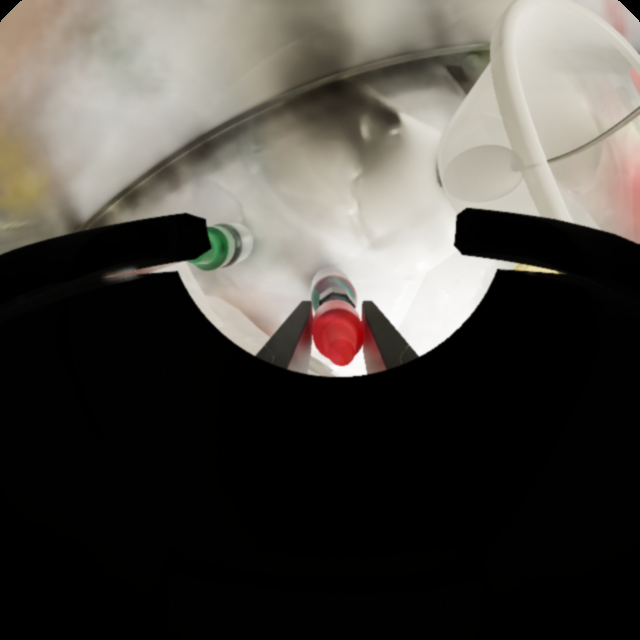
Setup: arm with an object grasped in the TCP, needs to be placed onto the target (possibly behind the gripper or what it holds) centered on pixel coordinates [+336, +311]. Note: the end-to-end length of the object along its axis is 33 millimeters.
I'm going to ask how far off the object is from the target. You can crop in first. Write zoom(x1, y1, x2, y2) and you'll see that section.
zoom(290, 270, 400, 380)
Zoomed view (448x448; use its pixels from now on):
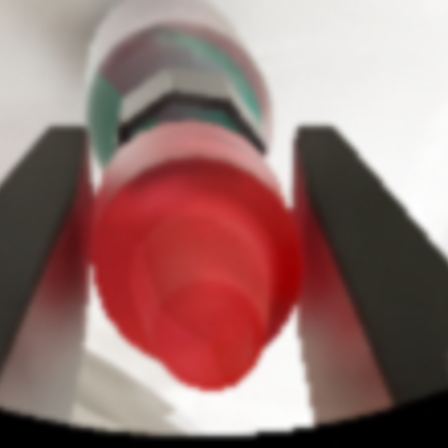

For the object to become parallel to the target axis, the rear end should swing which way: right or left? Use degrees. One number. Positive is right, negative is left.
0.9

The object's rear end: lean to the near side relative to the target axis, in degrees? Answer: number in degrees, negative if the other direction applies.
1.1

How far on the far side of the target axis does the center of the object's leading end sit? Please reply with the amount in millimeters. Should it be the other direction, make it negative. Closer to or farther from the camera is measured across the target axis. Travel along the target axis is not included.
5

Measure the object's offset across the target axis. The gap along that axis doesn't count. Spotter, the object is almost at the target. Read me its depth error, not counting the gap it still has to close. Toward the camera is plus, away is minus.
-5 mm

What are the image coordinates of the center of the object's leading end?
(190, 219)

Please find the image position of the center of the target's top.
(187, 167)

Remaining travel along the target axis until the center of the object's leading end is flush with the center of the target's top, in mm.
2 mm

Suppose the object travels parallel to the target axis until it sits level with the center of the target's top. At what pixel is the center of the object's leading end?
(189, 213)
